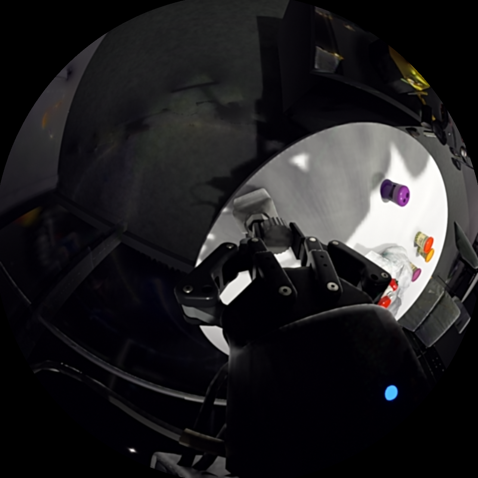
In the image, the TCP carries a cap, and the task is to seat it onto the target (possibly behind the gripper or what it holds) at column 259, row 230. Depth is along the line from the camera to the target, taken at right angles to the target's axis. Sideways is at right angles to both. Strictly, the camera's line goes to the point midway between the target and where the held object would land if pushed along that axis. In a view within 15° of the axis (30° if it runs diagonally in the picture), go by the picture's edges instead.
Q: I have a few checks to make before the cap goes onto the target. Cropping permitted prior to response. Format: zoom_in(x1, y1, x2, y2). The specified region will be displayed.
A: zoom_in(210, 190, 310, 290)
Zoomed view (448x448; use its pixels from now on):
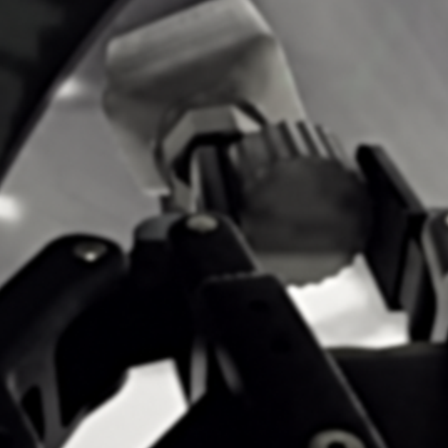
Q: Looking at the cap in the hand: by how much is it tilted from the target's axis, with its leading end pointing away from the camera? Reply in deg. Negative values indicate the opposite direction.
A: 0
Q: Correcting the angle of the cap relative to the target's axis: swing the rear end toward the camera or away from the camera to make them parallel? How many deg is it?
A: 0°
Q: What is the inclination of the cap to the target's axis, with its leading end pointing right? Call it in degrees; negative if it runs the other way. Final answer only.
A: 0
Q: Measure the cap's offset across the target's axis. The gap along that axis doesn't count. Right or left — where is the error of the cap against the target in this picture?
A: Right
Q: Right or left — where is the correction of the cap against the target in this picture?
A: Left
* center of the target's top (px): (221, 180)
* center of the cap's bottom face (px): (286, 186)
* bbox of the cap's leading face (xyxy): [214, 118, 355, 248]
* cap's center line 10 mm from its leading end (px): (294, 206)
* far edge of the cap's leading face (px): (303, 245)
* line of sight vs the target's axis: 26°
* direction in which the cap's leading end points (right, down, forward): [0.01, -0.47, 0.88]
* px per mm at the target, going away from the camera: 3.8
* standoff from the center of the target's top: 8.9 mm
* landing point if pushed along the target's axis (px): (279, 170)
